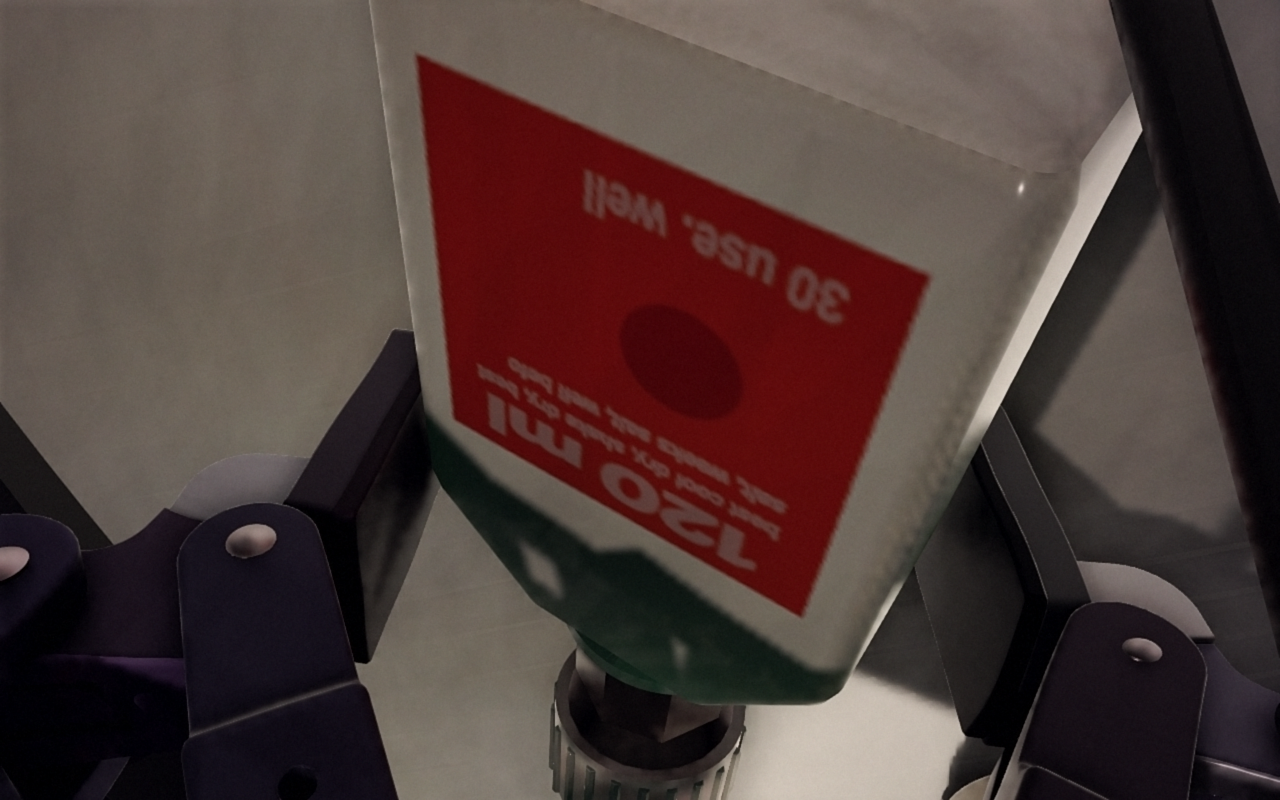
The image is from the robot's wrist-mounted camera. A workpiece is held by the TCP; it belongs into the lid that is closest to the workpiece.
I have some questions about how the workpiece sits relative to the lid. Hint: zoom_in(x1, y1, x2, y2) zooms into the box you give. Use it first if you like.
zoom_in(370, 120, 1050, 800)
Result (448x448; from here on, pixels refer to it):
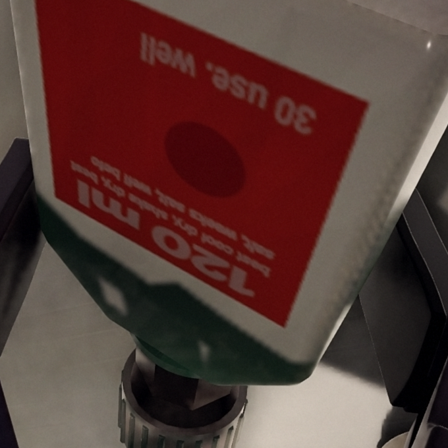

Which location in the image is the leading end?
(188, 359)

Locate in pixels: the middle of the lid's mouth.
(185, 379)

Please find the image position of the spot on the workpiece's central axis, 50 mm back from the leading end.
(211, 227)

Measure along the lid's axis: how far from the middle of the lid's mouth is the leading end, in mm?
5.7 mm

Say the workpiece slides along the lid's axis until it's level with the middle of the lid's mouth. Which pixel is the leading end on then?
(186, 374)

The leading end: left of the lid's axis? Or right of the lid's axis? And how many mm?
Right, 0.1 mm

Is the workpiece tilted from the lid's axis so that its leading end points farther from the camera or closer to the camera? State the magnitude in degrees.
Farther, 10°

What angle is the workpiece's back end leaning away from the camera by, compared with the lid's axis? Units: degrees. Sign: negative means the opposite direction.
-10
